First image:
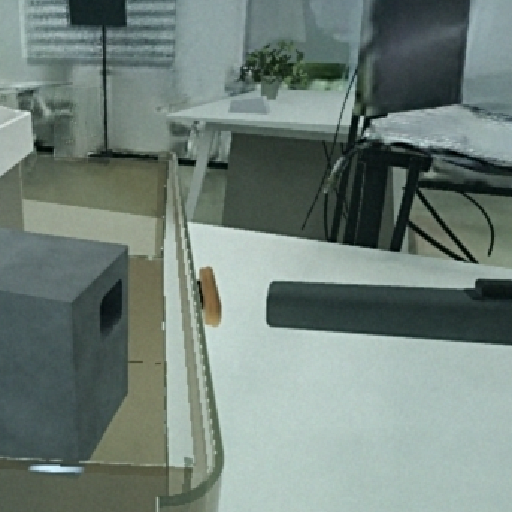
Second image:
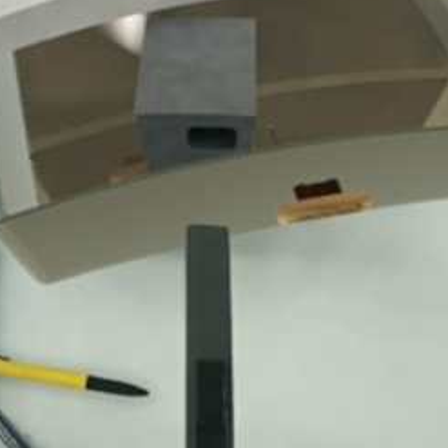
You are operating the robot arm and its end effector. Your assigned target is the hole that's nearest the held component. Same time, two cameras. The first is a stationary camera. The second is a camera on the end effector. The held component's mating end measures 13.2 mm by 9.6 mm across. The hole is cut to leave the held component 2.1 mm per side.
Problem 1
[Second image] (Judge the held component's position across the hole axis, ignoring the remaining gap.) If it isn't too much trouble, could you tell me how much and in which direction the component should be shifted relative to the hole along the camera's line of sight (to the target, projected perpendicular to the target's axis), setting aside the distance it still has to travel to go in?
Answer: 10 mm away from the camera
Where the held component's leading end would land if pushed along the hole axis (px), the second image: (211, 122)
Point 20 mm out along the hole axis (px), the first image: (180, 321)
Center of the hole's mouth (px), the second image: (211, 138)

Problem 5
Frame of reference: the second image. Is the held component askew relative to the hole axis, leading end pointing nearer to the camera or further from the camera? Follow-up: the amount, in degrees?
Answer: Further, 5°

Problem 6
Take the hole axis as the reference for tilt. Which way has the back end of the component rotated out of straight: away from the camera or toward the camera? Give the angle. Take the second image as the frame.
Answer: Toward the camera, 5°
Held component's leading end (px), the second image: (206, 229)
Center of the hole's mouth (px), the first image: (111, 309)
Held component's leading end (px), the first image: (266, 302)
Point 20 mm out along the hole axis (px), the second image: (209, 185)
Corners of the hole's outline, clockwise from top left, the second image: (185, 126), (237, 128), (236, 149), (188, 148)

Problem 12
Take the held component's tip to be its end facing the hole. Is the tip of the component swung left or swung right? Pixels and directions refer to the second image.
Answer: It's swung left.

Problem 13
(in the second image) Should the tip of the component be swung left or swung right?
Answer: It should be swung right.
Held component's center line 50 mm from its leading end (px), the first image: (496, 316)
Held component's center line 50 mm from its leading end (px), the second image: (208, 386)

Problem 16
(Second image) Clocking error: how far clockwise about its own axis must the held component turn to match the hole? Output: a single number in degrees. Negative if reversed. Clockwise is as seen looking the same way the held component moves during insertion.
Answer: -7

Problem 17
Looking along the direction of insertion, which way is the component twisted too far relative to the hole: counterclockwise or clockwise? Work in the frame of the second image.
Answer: clockwise
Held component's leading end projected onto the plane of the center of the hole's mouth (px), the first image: (111, 279)

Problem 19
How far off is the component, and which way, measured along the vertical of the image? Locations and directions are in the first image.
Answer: 8 mm toward the top

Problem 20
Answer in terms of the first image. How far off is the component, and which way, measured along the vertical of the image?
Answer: 8 mm toward the top
